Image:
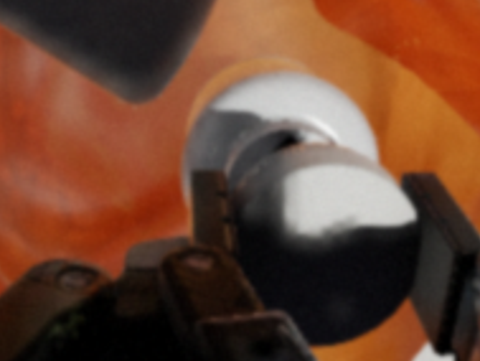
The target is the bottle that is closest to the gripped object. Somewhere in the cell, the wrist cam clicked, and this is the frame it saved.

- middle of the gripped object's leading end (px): [311, 225]
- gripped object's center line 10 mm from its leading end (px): [319, 246]
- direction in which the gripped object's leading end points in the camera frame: [0.04, -0.30, 0.95]
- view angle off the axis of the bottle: 14.4°
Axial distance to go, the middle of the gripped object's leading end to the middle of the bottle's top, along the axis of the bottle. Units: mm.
Hard to tell from nearly end-on: roughly 24 to 45 mm. A look from the side would help.
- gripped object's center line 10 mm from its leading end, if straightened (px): [317, 238]
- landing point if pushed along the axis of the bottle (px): [295, 190]
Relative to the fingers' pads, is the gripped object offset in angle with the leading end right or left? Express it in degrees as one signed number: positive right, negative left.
0.0
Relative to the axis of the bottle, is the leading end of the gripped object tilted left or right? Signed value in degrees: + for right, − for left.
-3.0
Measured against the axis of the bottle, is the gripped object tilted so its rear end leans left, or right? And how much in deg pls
3.0° right
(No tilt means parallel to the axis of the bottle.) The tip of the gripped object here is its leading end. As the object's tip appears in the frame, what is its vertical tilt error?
Tip tilted up
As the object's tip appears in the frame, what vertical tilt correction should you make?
Tip tilted down
